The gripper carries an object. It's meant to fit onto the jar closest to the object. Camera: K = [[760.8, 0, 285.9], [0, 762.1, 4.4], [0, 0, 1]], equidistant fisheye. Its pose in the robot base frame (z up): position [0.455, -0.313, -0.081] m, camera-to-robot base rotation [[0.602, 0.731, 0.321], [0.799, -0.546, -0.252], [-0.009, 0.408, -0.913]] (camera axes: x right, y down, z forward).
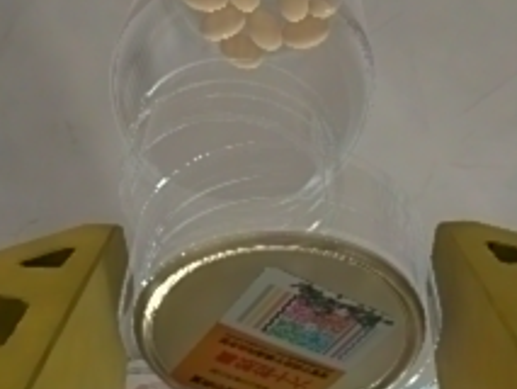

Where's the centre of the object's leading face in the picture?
(280, 257)
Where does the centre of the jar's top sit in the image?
(227, 203)
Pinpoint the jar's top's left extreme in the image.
(118, 193)
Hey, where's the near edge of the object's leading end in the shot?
(292, 139)
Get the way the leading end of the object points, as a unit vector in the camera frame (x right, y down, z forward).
[0.01, -0.41, 0.91]
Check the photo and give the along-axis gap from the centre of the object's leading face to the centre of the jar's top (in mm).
14.2 mm
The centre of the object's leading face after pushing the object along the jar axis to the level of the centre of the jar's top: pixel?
(282, 192)
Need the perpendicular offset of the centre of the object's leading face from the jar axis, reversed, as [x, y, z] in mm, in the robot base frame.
[-3.1, -7.8, 0.0]
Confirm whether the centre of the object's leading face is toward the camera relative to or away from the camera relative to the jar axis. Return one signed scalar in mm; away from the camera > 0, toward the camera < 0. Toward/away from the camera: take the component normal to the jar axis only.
-2.8
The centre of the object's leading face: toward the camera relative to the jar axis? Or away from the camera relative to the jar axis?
toward
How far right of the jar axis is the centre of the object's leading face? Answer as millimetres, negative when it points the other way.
8.0
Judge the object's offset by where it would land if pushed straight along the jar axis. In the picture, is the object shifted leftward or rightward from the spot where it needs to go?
It's shifted rightward.
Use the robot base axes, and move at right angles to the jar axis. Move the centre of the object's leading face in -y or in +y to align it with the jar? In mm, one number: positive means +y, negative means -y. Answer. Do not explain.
-7.8
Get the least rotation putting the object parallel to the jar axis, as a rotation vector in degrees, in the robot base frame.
[0, 0, 0]
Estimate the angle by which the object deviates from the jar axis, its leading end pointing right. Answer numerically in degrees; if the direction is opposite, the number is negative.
-0.2
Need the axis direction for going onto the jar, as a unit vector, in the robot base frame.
[0.00, 0.00, -1.00]
